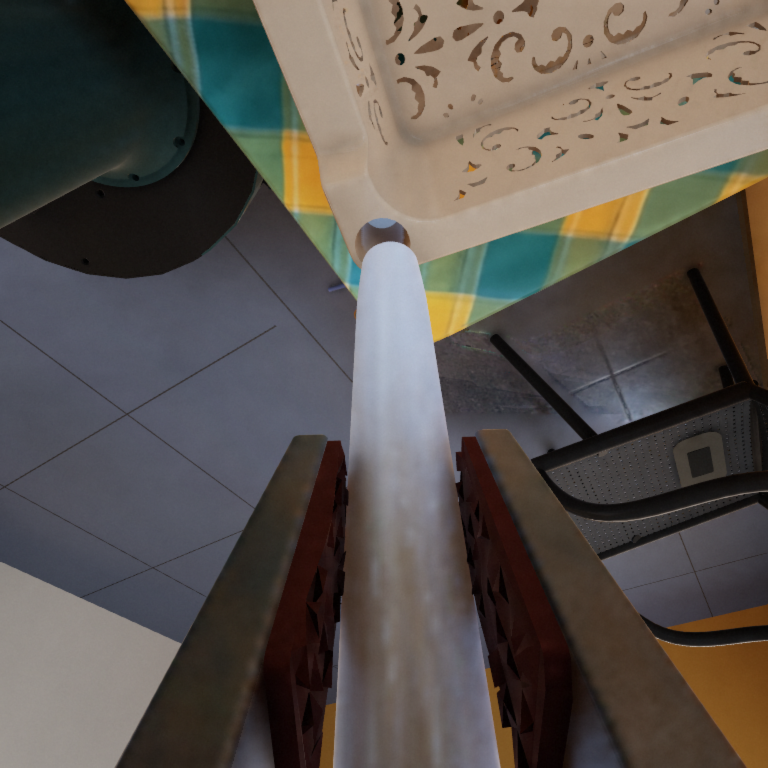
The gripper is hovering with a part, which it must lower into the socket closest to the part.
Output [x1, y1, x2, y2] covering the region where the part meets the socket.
[280, 160, 560, 440]
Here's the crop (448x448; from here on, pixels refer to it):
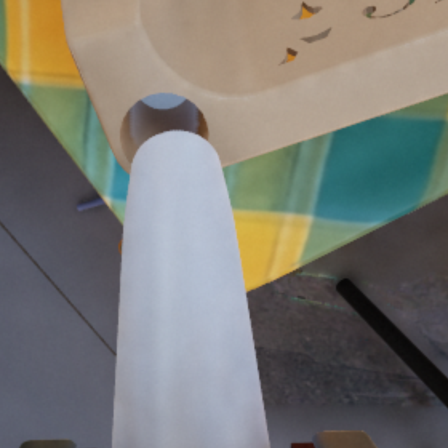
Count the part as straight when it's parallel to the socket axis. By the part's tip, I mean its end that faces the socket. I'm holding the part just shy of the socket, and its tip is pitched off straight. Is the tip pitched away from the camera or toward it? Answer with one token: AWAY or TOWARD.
TOWARD
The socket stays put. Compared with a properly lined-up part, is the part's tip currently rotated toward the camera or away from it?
The tip is rotated 4° toward the camera.
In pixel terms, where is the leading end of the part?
(175, 170)
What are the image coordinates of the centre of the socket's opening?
(164, 137)
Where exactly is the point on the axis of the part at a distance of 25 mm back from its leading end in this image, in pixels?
(180, 259)
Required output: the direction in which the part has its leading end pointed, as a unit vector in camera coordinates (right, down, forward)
[-0.02, -0.69, 0.72]
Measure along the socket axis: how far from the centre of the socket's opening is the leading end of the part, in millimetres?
14.6 mm
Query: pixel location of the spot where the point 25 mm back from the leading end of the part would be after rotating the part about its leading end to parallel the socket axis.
(178, 248)
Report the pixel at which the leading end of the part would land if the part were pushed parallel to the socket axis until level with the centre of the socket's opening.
(174, 135)
